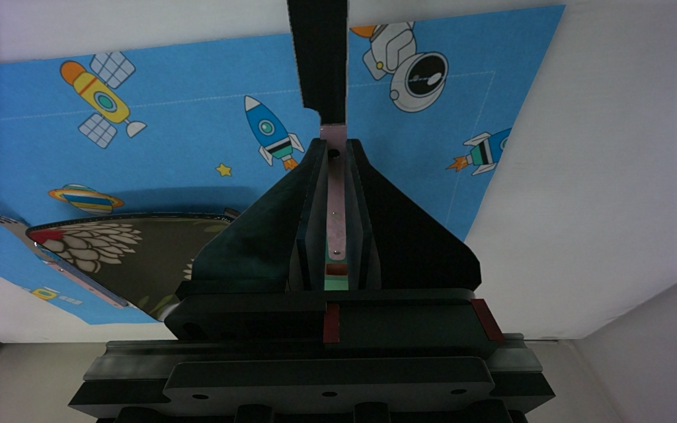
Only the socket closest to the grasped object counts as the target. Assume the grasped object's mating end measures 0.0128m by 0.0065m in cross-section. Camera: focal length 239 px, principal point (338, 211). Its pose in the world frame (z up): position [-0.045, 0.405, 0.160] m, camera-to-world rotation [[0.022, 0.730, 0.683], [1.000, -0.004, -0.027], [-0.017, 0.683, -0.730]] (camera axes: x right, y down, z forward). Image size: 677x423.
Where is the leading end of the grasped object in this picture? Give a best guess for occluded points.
(337, 256)
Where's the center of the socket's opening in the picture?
(336, 269)
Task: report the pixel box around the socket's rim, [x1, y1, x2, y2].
[325, 263, 347, 275]
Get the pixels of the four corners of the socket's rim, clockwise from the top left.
(326, 263), (347, 264), (347, 275), (325, 275)
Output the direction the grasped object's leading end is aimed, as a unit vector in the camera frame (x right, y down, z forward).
[0.01, 0.63, 0.78]
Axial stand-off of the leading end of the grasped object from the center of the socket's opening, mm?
9.9 mm
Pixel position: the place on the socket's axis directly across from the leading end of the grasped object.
(336, 262)
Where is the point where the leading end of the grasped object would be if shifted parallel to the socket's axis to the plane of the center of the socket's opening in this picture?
(337, 263)
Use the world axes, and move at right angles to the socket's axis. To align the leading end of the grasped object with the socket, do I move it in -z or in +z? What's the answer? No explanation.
+z
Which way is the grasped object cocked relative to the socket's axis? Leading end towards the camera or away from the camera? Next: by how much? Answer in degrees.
8° away
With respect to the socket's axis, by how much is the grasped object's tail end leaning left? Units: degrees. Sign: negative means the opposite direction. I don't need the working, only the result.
0
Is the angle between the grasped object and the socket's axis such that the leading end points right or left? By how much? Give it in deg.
0°
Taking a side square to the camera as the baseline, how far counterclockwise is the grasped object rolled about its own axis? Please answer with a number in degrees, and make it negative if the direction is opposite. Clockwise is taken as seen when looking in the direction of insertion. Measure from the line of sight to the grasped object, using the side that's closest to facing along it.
-4
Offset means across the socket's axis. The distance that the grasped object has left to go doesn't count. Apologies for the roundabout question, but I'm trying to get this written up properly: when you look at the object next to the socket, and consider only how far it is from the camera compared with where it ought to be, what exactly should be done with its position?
Move it closer to the camera
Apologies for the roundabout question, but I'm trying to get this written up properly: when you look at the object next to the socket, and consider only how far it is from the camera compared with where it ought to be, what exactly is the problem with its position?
It's too far from the camera
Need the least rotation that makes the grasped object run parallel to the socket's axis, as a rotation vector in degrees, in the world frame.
[0, -8, 1]
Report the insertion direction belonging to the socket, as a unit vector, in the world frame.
[1.00, 0.00, 0.00]
